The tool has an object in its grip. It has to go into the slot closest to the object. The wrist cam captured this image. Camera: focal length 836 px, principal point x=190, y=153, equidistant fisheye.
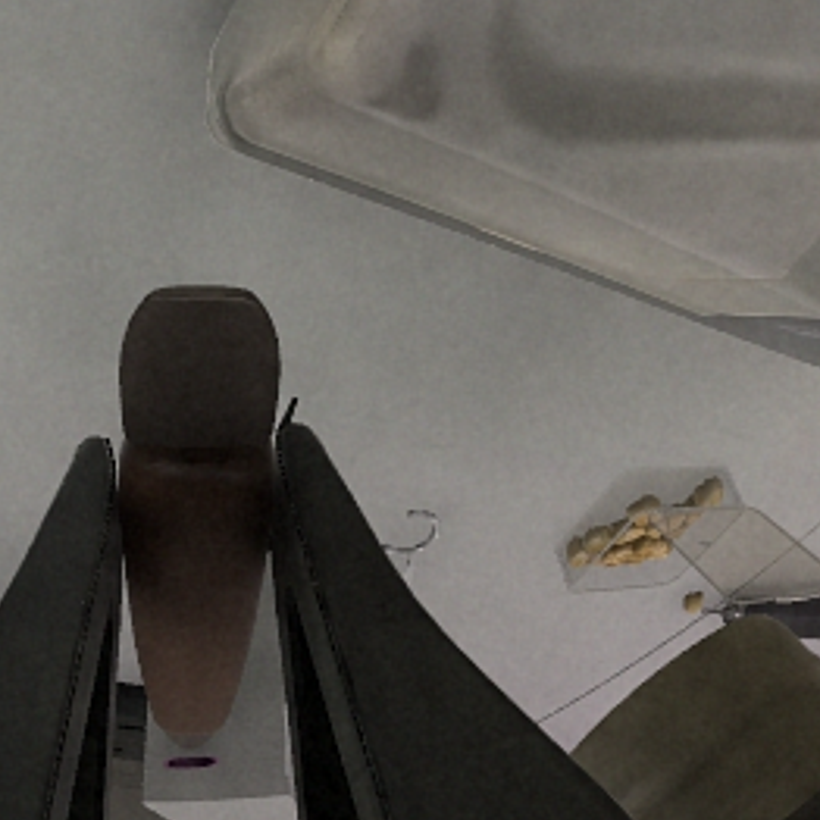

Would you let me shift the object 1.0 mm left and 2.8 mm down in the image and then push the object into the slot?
No. Tilt the object's back end 17 degrees left and 6 degrees up in the image, pivoting on its leading end. Then make that move, and push it straight in.
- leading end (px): x=189, y=748
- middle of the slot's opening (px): x=191, y=762
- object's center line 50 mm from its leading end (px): x=190, y=709
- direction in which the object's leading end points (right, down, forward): [-0.01, 0.78, 0.62]
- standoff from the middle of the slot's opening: 5.1 mm
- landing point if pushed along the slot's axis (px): x=194, y=753
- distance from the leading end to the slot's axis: 3.0 mm
